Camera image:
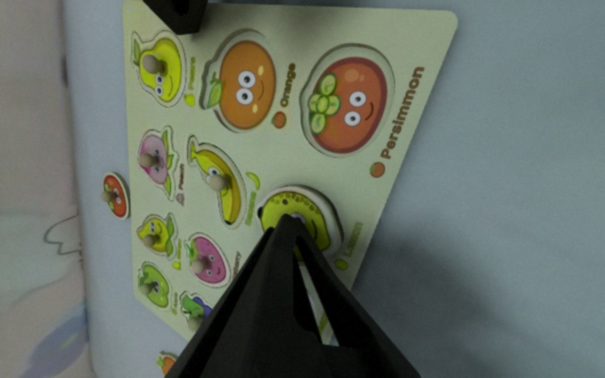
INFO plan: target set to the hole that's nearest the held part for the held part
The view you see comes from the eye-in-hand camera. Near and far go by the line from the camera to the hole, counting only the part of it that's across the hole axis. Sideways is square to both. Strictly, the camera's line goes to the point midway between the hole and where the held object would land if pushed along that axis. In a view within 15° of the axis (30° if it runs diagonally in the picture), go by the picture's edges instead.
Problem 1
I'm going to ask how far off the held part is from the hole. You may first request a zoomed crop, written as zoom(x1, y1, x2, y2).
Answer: zoom(210, 130, 390, 310)
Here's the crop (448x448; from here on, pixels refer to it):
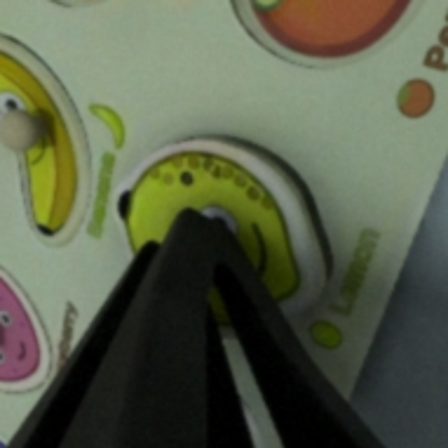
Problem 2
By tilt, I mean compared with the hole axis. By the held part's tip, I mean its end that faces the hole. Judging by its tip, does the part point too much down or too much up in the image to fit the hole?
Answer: down
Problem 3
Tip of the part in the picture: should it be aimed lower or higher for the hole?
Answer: higher
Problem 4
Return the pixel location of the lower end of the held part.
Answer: (214, 236)
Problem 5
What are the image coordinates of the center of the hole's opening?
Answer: (222, 230)
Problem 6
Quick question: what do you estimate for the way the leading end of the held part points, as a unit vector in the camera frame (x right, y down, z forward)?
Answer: [0.42, -0.14, 0.90]
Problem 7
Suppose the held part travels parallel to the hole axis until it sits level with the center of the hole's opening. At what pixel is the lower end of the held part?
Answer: (221, 230)
